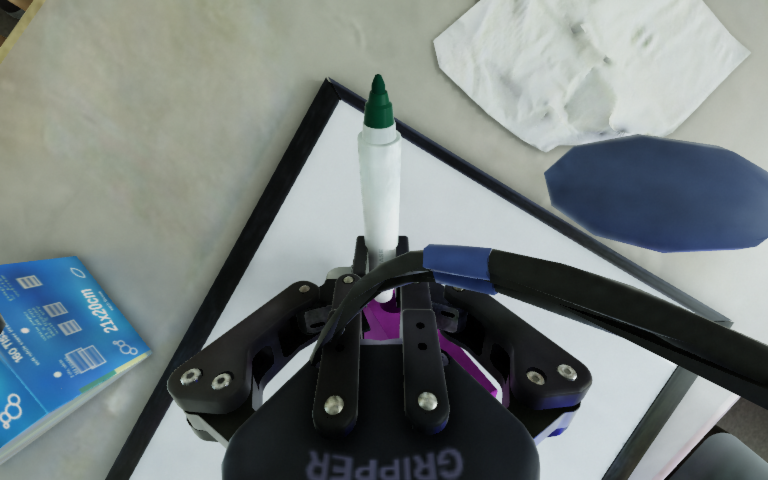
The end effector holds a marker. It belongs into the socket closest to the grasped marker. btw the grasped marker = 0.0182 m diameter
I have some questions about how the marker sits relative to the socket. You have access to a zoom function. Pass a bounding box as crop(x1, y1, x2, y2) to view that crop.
crop(340, 230, 480, 370)
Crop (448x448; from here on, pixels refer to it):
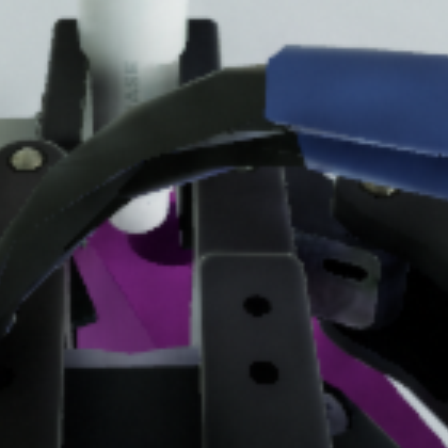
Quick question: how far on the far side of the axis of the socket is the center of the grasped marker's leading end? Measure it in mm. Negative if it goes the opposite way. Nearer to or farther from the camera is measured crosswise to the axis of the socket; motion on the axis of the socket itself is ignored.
4.1
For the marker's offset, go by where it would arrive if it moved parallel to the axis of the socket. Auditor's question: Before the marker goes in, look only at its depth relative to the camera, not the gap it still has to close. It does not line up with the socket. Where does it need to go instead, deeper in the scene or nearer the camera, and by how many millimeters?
Nearer the camera, 4.1 mm
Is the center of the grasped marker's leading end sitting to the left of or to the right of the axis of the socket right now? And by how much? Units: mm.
7.5 mm left
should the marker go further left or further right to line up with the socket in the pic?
further right
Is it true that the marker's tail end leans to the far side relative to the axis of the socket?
No
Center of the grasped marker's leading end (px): (136, 207)
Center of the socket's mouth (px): (172, 233)
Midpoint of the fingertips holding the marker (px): (133, 67)
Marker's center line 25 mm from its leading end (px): (134, 133)
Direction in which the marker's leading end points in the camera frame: [0.01, 0.69, 0.72]
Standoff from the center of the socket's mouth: 3.2 mm
